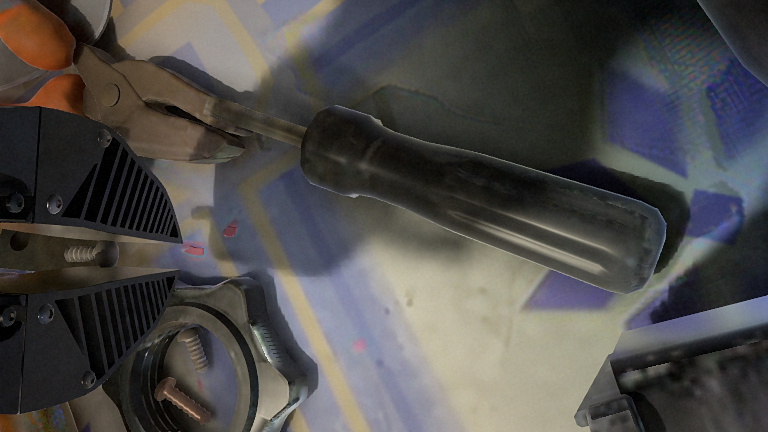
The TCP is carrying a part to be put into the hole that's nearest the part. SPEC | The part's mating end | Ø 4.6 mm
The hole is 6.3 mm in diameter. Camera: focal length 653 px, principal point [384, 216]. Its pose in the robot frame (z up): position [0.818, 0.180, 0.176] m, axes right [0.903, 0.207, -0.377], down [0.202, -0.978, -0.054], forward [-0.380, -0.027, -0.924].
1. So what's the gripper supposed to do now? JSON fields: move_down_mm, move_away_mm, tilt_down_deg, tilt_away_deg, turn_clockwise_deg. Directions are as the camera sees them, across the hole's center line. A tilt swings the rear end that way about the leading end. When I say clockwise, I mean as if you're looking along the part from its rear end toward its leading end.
{"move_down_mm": 0.1, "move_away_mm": 0.9, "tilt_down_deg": 15, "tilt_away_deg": -4, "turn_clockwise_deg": 0}
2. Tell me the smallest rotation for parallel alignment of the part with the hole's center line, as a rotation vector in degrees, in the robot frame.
[0, -7, -14]
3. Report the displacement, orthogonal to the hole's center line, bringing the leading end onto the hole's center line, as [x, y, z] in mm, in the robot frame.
[0.0, -0.3, -0.8]
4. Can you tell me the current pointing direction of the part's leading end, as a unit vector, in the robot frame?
[-0.96, -0.24, 0.12]
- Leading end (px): [64, 254]
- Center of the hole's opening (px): [19, 240]
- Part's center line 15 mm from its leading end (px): [109, 253]
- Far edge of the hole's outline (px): [28, 243]
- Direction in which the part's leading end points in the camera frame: [-0.97, 0.03, 0.26]
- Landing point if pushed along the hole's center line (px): [17, 239]
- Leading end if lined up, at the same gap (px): [66, 255]
